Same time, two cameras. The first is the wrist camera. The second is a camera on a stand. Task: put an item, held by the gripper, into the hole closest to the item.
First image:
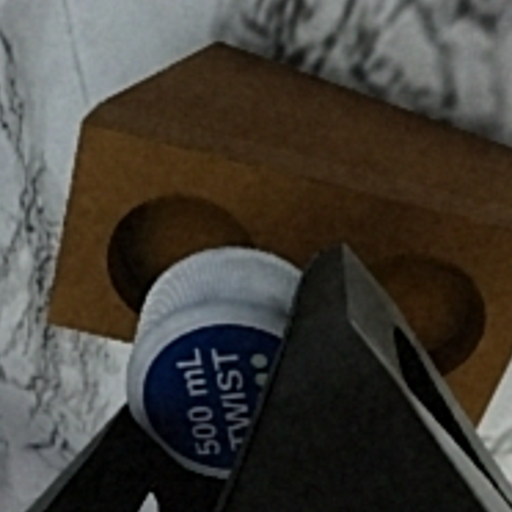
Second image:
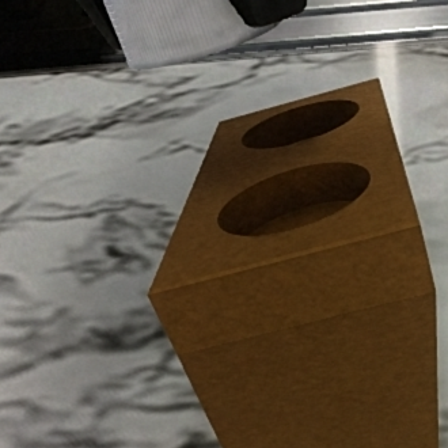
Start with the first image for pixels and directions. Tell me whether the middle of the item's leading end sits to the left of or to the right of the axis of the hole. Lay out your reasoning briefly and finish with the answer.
Leading end at [235, 332], hole at [181, 265]
Gap along the axis ≈ 30.4 mm
Pushed straight in, it lands at [240, 243]
Its miss has a component of 55.2 px right
Scale that way ≈ 4.77 px/mm
Offset = 55.2 / 4.77 = 11.6 mm
Final answer: Right
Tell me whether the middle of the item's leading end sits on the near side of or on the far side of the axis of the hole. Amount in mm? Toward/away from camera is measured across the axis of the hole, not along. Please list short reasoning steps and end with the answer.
The first image: leading end at [235, 332], hole at [181, 265]
The second image: leading end at [206, 42], hole at [293, 196]
Let g be the gap along the axis, d the offset away from the first image's camera, and s the offset to the right in the first image
s ≈ 11.6 mm
In the first image it looks 8.2 mm out along the axis: 0.5 g + 0.86 d - 0.08 s = 8.2
In the second image it looks 32.7 mm out along the axis: 0.94 g - 0.02 d + 0.35 s = 32.7
Solving: g = 30.3 mm, d = -7.0 mm
Final answer: Near side, 7.0 mm
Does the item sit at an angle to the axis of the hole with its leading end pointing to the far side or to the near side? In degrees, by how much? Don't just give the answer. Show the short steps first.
Leading end at [235, 332]
10 mm back along its center line: [232, 374]
If it were straight, that would be at [232, 373]
The difference has a component of 0.4 px to the far side
At about 5.73 px/mm, that's 0.4 / 5.73 = 0.1 mm
Its back end leans asin(0.1 / 10) = 1° that way, so its leading end points to the near side
Final answer: Near side, 1°
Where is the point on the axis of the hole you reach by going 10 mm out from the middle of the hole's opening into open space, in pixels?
[175, 290]
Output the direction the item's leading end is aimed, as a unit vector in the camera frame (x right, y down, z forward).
[0.06, -0.33, 0.94]
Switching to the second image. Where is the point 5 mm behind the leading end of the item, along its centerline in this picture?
[196, 15]
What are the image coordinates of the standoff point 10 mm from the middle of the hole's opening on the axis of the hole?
[277, 149]
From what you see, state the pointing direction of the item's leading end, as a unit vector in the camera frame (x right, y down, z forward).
[0.24, 0.81, 0.53]
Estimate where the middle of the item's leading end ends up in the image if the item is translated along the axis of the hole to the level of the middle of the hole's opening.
[258, 186]
